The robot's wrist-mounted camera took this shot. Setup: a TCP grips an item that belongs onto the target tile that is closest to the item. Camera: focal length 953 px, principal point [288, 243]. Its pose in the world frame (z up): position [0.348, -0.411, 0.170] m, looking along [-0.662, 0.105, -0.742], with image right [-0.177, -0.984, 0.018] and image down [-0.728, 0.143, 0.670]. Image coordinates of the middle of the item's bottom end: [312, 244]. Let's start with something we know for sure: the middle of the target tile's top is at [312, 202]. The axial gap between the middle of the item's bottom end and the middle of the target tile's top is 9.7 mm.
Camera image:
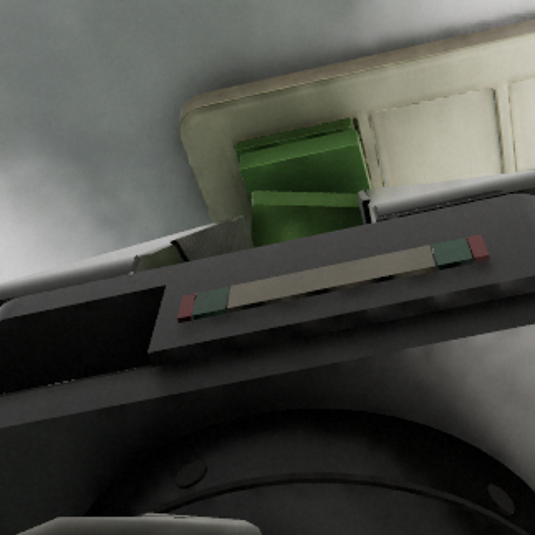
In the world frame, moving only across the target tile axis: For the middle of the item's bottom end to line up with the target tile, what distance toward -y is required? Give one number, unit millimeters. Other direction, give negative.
1.0
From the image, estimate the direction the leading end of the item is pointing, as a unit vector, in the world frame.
[-0.16, 0.02, -0.99]
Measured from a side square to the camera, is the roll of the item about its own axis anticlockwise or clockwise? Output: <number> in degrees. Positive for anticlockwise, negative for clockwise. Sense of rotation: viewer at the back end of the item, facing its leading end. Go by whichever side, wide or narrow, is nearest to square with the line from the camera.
-5.3
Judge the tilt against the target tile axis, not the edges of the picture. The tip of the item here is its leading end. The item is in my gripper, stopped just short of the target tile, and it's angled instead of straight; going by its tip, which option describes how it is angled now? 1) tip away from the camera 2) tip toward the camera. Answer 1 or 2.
1
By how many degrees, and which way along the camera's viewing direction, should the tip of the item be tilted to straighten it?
9.2° toward the camera
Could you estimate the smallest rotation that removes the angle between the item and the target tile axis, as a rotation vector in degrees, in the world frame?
[-1, -9, 0]
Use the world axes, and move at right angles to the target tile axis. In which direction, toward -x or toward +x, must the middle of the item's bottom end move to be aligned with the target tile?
+x
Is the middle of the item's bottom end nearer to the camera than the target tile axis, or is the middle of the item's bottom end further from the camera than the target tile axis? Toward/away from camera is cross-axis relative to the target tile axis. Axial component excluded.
Further
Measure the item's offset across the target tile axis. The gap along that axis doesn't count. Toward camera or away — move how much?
3.1 mm toward the camera.
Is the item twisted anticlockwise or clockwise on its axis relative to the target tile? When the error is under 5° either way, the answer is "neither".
Clockwise
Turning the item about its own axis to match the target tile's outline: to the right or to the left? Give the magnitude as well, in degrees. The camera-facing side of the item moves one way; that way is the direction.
Left, 16.5°
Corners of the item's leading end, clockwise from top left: [252, 190], [377, 193], [367, 295], [250, 292]
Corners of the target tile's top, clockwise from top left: [238, 169], [359, 143], [382, 234], [270, 256]
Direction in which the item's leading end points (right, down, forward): [-0.01, -0.54, 0.84]
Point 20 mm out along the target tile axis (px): [316, 267]
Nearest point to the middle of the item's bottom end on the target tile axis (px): [314, 233]
